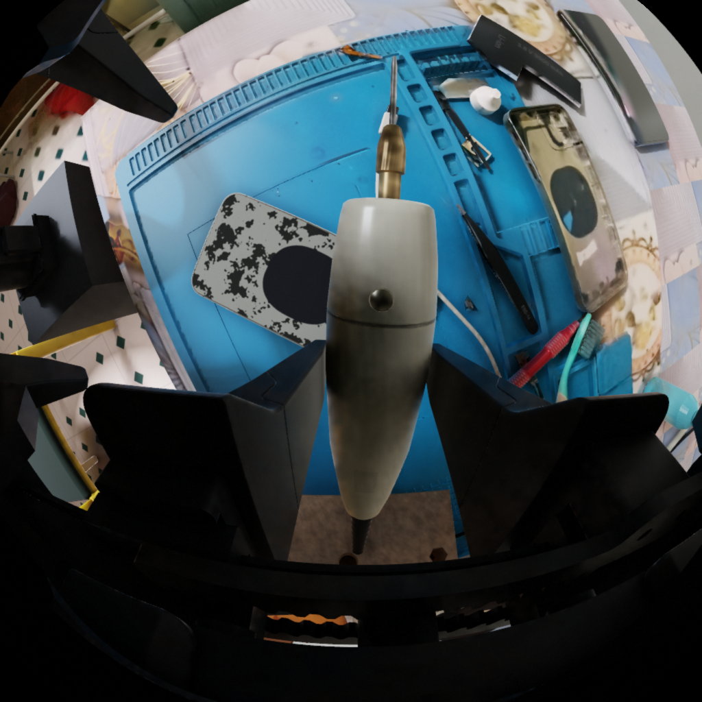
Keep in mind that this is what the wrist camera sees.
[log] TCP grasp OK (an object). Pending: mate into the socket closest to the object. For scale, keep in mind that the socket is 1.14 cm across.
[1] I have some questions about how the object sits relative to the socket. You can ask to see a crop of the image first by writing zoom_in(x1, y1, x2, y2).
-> zoom_in(290, 510, 390, 610)
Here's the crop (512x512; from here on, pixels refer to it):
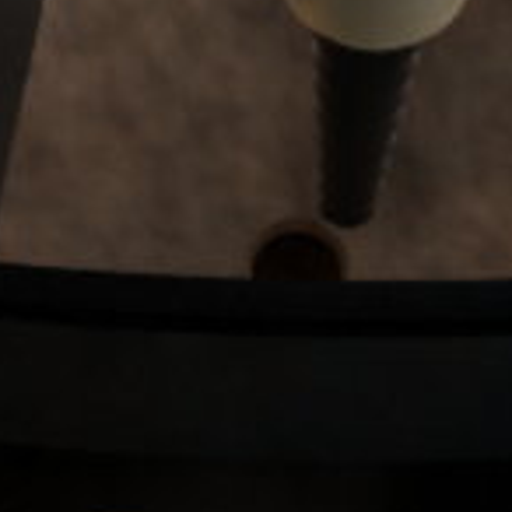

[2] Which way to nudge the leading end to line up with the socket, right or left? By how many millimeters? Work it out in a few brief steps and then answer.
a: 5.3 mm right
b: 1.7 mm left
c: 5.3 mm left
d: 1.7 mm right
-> Leading end at (347, 204), socket at (297, 265)
Gap along the axis ≈ 7.1 mm
Pushed straight in, it lands at (345, 208)
Its miss has a component of 47.6 px right
Scale that way ≈ 8.91 px/mm
Offset = 47.6 / 8.91 = 5.3 mm
Final answer: c

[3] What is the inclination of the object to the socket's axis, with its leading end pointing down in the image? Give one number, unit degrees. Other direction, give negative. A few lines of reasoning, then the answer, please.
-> Leading end at (347, 204)
30 mm back along its center line: (366, 47)
If it were straight, that would be at (357, 183)
The difference has a component of 140.0 px up in the image
At about 9.98 px/mm, that's 140.0 / 9.98 = 14.0 mm
Its tail end leans asin(14.0 / 30) = 28° that way, so its leading end points down in the image
Final answer: 28

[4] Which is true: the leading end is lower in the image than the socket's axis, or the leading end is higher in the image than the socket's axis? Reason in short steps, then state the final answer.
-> Leading end at (347, 204), socket at (297, 265)
Gap along the axis ≈ 7.1 mm
Pushed straight in, it lands at (345, 208)
Its miss has a component of 56.8 px up in the image
Scale that way ≈ 8.27 px/mm
Offset = 56.8 / 8.27 = 6.9 mm
Final answer: higher

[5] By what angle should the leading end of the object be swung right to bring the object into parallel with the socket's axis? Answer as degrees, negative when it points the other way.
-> 2

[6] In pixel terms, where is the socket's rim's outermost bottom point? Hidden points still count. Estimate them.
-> (297, 313)

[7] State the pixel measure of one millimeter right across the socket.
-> 9.0

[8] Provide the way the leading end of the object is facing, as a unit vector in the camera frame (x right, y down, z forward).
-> [-0.05, 0.93, 0.37]

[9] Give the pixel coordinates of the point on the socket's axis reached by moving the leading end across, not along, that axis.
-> (297, 263)
